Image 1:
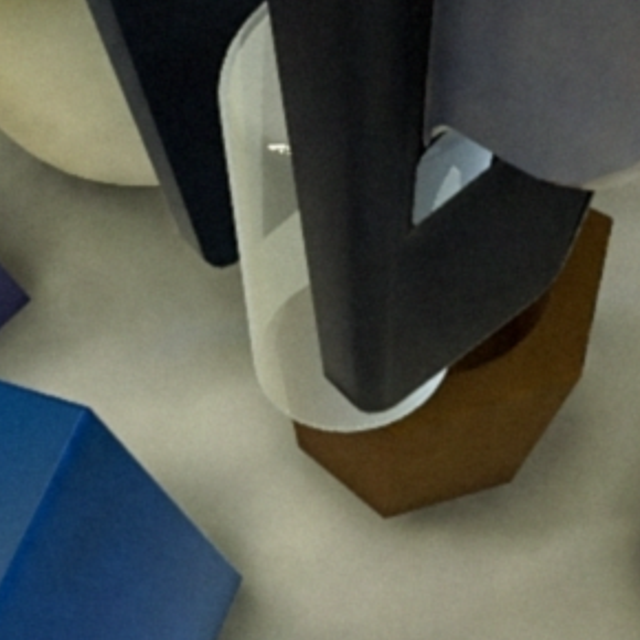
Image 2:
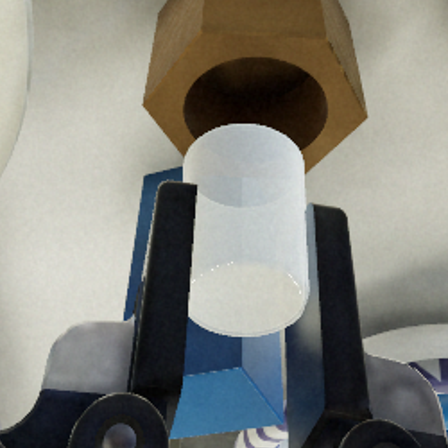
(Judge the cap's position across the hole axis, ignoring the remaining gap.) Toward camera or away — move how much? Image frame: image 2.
14.2 mm toward the camera.
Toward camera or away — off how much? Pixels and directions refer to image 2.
14.2 mm away from the camera.
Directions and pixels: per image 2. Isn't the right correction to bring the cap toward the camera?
Yes
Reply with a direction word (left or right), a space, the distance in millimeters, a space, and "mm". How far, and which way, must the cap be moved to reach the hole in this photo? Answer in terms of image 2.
right 2.4 mm
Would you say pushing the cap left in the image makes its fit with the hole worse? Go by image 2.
Yes
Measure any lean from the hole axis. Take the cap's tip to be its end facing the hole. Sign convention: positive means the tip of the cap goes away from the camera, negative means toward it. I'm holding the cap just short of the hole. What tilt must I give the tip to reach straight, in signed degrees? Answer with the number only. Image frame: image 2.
-4
